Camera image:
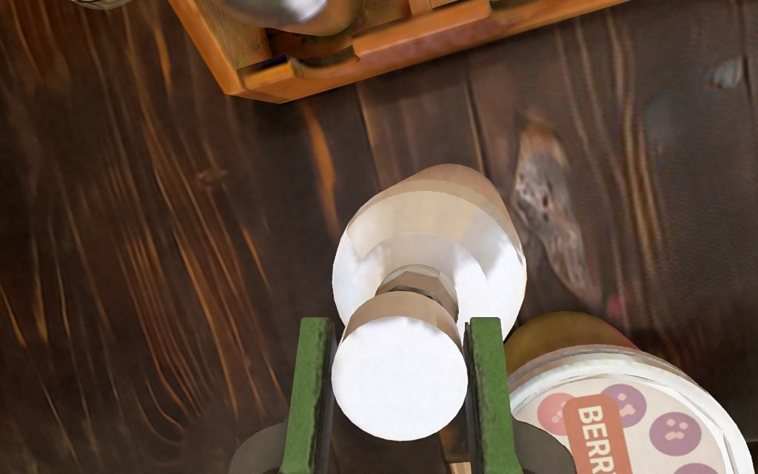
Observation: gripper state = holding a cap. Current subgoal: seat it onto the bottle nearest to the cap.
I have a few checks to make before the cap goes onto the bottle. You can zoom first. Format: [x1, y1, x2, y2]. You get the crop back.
[330, 270, 500, 440]
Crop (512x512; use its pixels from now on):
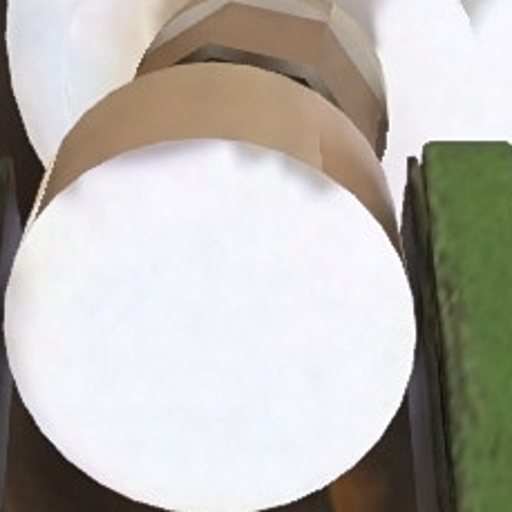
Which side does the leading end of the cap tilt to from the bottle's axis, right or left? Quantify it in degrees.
7 degrees left
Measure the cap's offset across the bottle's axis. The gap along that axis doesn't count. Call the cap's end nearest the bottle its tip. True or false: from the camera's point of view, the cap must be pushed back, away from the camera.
False
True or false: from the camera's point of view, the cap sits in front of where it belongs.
False
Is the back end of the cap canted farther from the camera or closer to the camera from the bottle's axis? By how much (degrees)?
0 degrees
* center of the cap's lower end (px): (215, 233)
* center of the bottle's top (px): (235, 175)
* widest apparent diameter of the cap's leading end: 360 px
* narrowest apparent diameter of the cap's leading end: 330 px
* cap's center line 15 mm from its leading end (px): (209, 311)
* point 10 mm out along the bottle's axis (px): (221, 212)
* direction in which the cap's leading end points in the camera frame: [0.08, -0.22, 0.97]
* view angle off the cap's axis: 25 degrees
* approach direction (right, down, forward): [0.18, -0.18, 0.97]
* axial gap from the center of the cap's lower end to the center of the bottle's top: 13 mm
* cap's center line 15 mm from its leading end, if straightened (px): (189, 302)
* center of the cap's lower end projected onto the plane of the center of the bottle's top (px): (234, 181)
